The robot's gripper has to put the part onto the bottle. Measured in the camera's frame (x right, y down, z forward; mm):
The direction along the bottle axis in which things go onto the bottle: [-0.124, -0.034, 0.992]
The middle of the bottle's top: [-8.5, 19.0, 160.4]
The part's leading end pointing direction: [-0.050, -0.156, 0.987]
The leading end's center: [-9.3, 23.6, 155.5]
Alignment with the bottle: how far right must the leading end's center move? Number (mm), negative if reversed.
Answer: 1.4

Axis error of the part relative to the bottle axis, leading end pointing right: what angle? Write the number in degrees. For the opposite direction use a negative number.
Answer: 4.2

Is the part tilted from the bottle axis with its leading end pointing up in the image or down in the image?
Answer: Up

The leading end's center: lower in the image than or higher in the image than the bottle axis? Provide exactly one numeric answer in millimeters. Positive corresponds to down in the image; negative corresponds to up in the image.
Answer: 4.4
